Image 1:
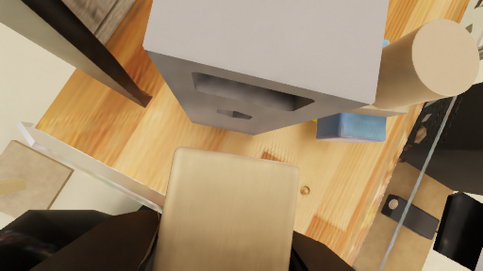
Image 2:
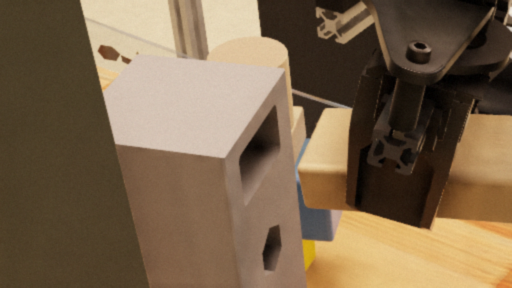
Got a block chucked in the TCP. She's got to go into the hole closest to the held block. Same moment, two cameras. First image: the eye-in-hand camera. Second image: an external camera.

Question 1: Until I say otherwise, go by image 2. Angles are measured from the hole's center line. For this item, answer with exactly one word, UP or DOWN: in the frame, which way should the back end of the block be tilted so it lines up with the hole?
DOWN
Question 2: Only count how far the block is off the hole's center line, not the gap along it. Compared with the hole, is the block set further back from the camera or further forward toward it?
Further forward
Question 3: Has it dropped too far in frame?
No
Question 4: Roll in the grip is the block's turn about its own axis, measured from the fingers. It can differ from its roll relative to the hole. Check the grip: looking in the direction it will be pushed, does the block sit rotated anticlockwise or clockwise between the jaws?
It sits rotated anticlockwise between the jaws.
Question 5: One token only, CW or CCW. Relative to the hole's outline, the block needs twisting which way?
CW
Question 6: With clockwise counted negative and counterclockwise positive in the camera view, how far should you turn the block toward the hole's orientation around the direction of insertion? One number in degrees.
-5°
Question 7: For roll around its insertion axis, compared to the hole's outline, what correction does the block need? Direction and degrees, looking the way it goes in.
Clockwise 5°
